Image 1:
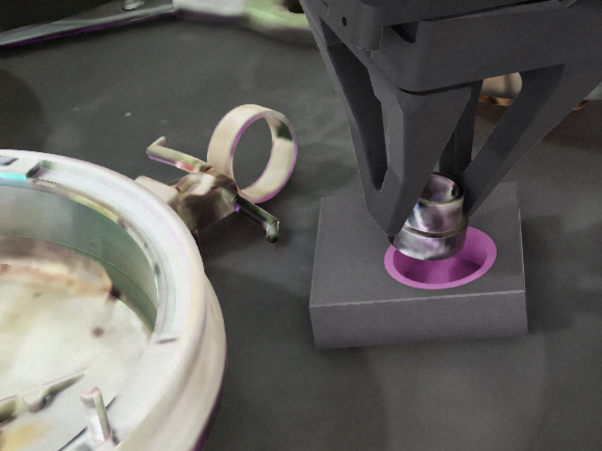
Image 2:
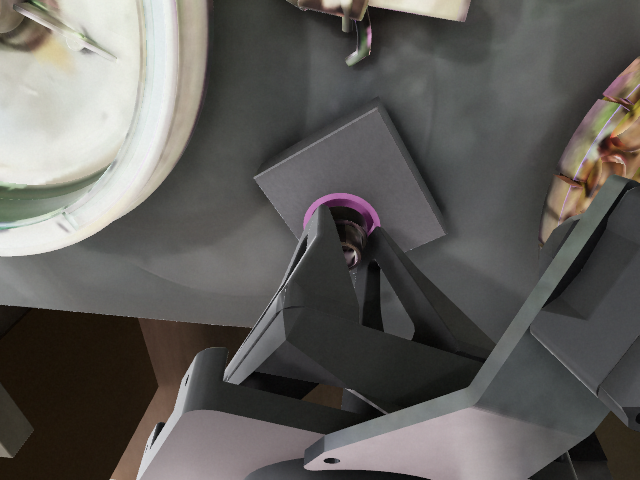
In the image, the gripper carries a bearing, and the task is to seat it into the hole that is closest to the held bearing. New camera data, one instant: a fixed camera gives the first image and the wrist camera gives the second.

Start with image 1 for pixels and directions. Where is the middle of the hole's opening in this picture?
(440,255)
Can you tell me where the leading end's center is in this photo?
(425,237)
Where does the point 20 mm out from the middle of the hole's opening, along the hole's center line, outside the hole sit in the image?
(433,202)
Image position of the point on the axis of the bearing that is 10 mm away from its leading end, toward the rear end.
(430,211)
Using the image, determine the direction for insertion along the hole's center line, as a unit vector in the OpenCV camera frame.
[0.14, 0.82, 0.55]
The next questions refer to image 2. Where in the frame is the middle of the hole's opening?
(341,227)
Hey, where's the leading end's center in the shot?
(338,226)
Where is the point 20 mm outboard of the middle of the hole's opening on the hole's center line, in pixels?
(337,251)
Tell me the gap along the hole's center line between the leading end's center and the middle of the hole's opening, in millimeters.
6
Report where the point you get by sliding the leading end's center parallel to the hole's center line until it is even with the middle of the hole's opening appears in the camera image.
(339,220)
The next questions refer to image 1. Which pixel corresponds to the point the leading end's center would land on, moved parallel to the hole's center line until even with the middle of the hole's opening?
(427,253)
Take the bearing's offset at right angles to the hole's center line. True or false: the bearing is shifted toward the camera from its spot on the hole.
False
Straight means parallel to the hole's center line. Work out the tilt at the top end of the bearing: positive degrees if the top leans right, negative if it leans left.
+13°
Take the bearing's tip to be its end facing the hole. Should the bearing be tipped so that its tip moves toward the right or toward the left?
Its tip should move toward the right.
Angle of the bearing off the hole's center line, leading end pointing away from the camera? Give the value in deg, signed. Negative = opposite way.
2
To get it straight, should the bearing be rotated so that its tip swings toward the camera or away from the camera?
Toward the camera
